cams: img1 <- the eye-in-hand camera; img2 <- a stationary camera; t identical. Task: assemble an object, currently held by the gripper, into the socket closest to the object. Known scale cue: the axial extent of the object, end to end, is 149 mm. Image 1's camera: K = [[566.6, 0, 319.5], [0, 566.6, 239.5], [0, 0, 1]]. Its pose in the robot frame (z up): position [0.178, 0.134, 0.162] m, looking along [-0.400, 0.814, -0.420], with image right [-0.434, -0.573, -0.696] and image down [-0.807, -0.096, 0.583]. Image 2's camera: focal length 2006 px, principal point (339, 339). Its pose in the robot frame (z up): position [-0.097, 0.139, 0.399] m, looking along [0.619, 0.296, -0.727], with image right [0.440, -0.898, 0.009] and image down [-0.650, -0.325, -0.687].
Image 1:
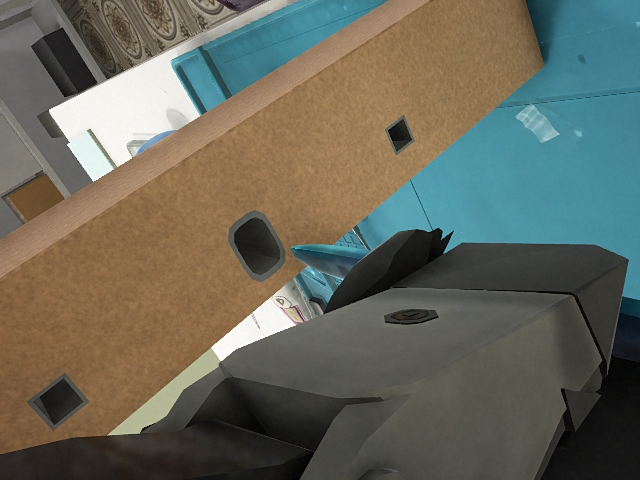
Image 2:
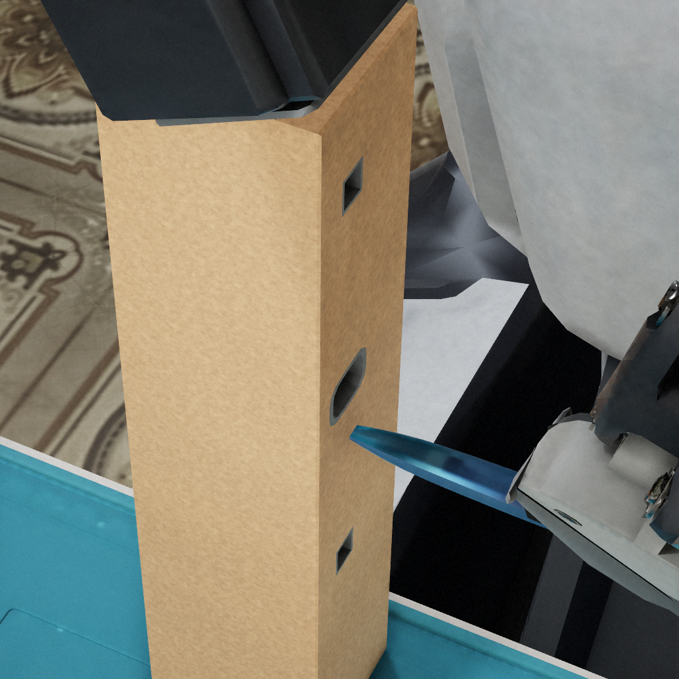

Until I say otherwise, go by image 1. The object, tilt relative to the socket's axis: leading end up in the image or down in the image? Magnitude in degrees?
Up, 0.5 deg
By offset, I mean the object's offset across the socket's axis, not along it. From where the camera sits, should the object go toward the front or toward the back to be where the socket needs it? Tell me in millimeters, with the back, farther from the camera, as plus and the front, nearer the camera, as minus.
-7.7 mm
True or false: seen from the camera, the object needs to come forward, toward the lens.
True
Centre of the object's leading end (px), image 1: (295, 252)
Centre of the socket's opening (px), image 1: (257, 246)
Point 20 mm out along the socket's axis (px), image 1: (306, 257)
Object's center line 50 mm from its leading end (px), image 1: (465, 291)
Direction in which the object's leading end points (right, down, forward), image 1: [-0.57, -0.10, 0.81]
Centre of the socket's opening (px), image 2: (348, 386)
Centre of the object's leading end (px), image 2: (353, 432)
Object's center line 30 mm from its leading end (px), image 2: (500, 487)
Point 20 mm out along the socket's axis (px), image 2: (445, 422)
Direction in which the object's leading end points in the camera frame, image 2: [-0.90, -0.33, 0.31]
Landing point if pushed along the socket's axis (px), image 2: (335, 425)
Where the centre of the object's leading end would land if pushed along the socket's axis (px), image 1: (286, 250)
